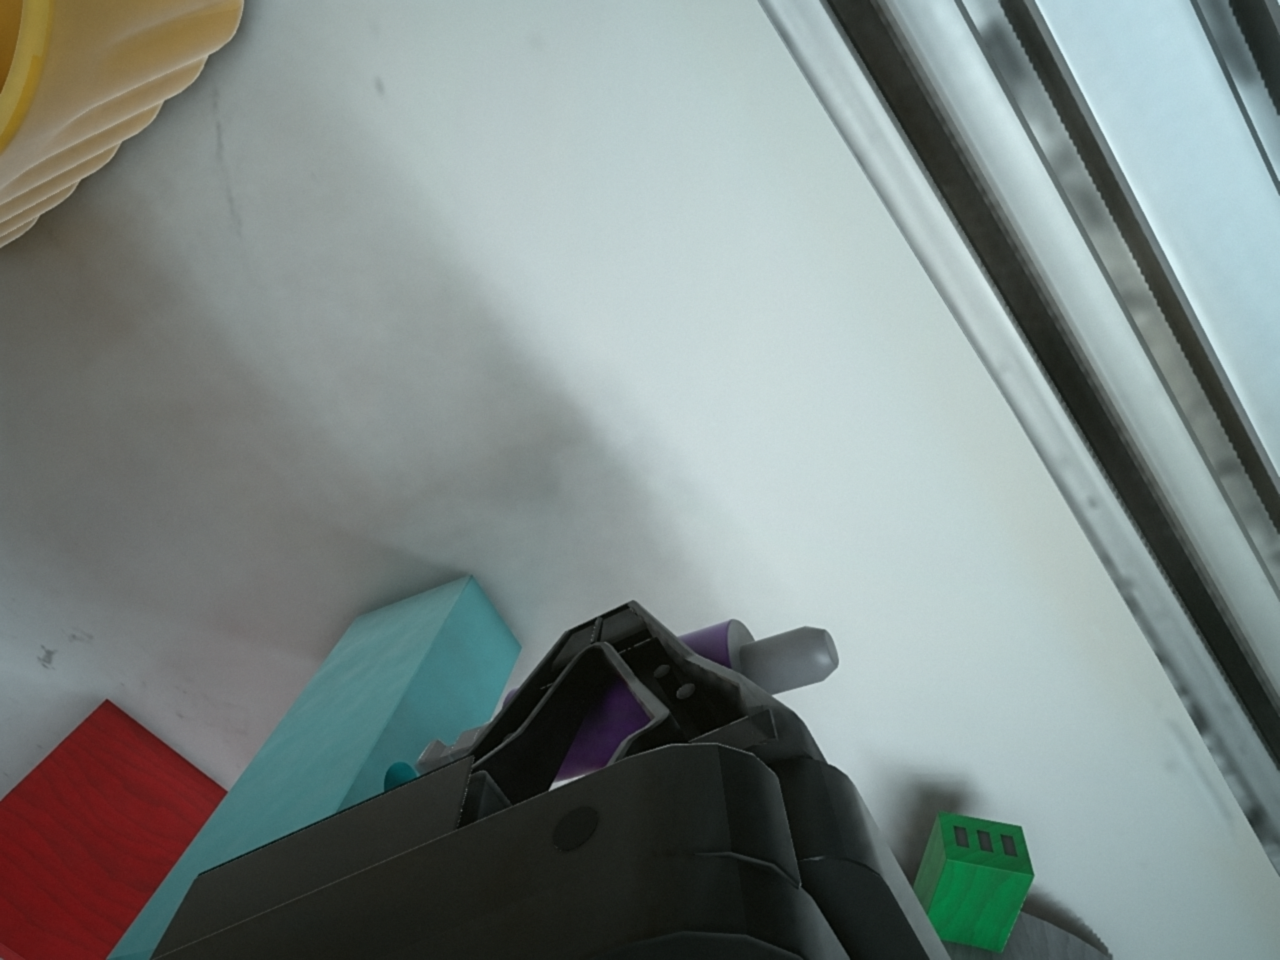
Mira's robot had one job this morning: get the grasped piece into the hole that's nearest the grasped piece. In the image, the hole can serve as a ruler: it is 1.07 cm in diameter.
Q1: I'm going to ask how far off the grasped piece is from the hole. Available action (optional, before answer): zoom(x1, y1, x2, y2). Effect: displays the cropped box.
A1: zoom(300, 690, 500, 890)
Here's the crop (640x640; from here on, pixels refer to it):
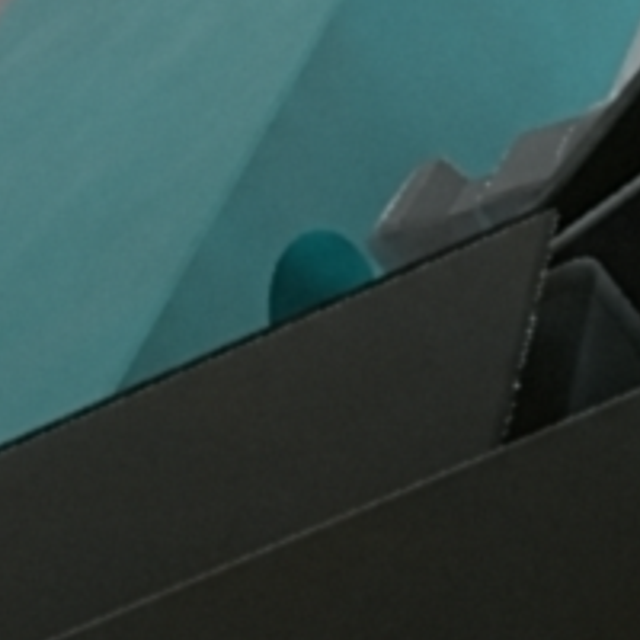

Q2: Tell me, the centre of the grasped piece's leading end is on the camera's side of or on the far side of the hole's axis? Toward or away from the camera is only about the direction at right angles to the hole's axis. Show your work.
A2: Leading end at x=387, y=247, hole at x=327, y=316
Gap along the axis ≈ 11.1 mm
Pushed straight in, it lands at x=245, y=287
Its miss has a component of 75.7 px towards the camera
Scale that way ≈ 11.25 px/mm
Offset = 75.7 / 11.25 = 6.7 mm
Final answer: camera's side

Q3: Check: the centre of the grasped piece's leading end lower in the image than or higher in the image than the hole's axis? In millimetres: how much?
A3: higher, 3.0 mm

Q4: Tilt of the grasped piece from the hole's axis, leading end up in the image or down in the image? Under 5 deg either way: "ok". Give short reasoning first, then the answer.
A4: Leading end at x=387, y=247
10 mm back along its center line: x=520, y=208
If it were straight, that would be at x=521, y=209
The difference has a component of 0.8 px up in the image
At about 17.65 px/mm, that's 0.8 / 17.65 = 0.0 mm
Its rear end leans asin(0.0 / 10) = 0° that way
Final answer: ok

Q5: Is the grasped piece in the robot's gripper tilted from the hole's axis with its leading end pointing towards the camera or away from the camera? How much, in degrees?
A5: 0 deg
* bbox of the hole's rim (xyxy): [267, 229, 384, 404]
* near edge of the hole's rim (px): x=269, y=332
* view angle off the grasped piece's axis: 51 deg
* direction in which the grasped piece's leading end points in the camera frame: [-0.87, 0.34, 0.35]
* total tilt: 0 deg
